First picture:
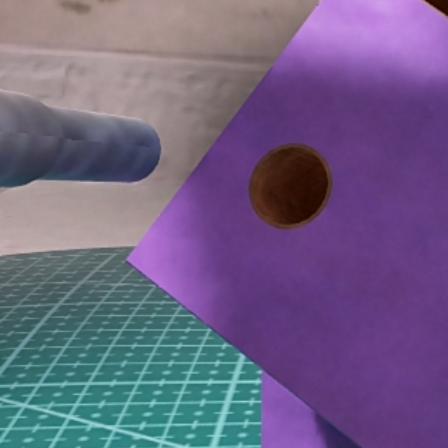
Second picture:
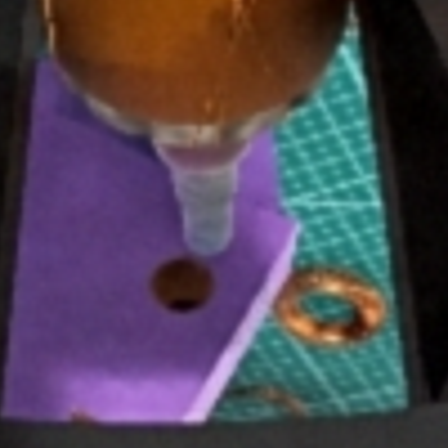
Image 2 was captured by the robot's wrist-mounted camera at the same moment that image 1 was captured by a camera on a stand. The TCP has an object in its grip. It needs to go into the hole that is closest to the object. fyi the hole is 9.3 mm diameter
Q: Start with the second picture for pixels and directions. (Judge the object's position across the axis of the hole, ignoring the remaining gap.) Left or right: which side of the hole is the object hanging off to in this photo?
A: right
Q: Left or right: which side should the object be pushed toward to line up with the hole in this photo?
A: left
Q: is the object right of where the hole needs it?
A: yes
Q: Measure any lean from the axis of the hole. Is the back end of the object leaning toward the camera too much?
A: No
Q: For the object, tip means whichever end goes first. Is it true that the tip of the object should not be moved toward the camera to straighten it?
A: Yes
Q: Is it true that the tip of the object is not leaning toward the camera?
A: No
